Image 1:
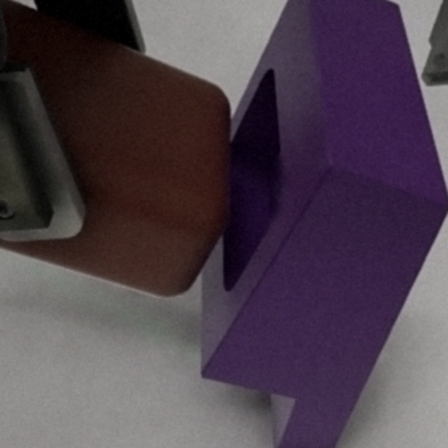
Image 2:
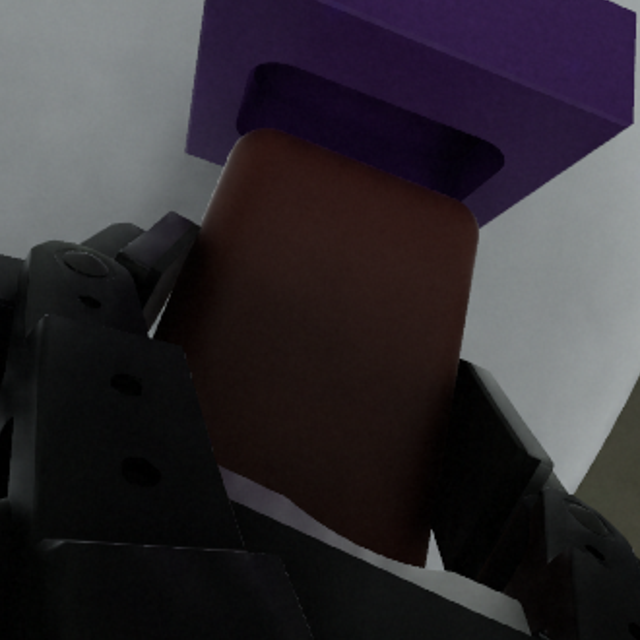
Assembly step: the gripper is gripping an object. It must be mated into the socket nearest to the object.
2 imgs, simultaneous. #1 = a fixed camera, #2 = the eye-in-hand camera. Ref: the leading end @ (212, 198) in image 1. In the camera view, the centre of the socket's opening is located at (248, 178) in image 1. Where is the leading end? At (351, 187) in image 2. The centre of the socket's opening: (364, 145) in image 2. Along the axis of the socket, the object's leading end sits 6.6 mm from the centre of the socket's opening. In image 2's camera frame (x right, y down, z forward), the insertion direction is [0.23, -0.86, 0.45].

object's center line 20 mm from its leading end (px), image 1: (138, 171)
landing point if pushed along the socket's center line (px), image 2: (358, 163)
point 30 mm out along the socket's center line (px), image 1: (133, 141)
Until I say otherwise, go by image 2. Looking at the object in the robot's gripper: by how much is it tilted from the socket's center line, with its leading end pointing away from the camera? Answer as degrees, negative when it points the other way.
2
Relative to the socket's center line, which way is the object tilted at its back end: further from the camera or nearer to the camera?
nearer
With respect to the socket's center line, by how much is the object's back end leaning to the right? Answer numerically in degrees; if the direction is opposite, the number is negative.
-1
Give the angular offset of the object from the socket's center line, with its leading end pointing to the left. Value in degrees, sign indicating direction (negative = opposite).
-1
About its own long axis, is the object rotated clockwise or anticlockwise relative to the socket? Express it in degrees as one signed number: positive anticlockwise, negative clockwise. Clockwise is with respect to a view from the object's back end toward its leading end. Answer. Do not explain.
0
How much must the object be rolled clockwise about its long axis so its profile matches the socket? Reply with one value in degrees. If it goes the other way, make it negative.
0
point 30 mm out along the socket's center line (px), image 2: (330, 272)
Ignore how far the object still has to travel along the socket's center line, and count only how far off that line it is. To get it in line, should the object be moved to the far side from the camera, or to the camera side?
To the camera side, 8 mm.
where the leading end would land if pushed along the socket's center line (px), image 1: (236, 205)
